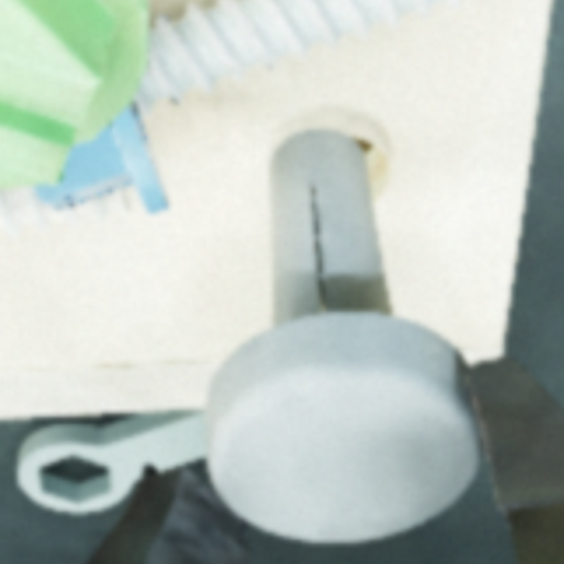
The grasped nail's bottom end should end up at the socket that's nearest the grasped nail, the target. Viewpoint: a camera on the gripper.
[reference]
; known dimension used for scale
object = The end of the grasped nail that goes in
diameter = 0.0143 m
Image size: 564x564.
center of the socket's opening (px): (337, 177)
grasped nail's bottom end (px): (317, 165)
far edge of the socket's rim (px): (341, 215)
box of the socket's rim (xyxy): [285, 137, 390, 215]
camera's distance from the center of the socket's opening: 19.8 cm
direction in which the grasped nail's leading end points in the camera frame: [-0.07, -0.74, 0.67]

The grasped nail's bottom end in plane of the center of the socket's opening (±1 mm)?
yes
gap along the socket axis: 1 mm
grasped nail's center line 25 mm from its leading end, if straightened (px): (330, 288)
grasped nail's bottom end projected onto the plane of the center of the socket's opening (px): (317, 162)

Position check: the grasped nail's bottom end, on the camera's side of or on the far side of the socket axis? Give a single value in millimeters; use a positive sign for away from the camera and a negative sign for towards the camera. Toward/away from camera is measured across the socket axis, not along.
-3

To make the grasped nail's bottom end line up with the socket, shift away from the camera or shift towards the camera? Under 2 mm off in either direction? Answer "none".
away

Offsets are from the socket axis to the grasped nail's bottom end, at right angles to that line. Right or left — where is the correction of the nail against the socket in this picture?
Right

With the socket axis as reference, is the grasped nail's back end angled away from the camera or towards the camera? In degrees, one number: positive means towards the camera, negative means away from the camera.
+0.8

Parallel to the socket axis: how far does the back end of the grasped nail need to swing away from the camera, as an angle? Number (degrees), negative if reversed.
+0.8

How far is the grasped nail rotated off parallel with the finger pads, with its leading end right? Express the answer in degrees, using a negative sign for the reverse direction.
-0.8
